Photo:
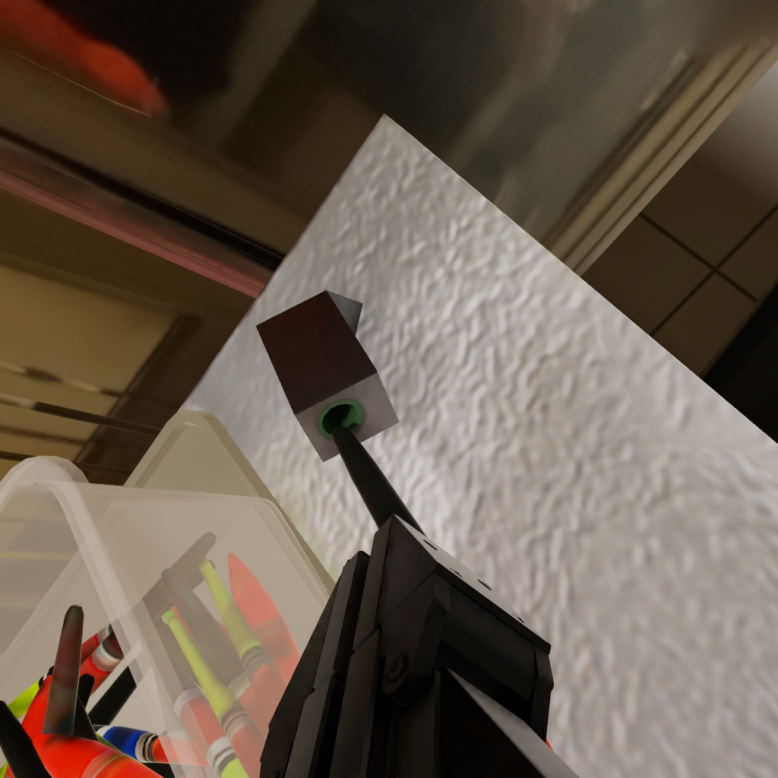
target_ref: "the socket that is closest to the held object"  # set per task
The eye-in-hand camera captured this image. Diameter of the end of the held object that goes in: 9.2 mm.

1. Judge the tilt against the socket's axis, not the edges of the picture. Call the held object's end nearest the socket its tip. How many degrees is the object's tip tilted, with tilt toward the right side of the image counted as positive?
-4°
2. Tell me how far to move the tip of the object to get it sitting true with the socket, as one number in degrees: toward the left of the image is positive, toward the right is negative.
-4°
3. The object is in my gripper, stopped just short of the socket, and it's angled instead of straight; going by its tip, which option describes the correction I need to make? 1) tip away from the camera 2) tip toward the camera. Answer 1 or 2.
1
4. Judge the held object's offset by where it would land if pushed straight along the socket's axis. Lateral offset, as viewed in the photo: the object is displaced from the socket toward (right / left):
Left
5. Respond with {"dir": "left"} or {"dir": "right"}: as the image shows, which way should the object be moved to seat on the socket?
{"dir": "right"}
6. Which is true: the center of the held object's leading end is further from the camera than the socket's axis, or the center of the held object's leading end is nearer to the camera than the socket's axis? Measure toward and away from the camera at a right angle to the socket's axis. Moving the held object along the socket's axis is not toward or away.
further
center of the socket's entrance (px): (341, 419)
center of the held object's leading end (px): (338, 429)
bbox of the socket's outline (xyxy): [322, 404, 359, 435]
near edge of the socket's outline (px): (334, 406)
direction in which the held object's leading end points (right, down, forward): [-0.49, -0.70, 0.52]
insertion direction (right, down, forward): [-0.36, -0.58, 0.73]
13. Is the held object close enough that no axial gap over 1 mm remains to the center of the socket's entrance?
yes
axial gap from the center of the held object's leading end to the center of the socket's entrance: 0.0008 m
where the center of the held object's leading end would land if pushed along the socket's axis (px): (337, 428)
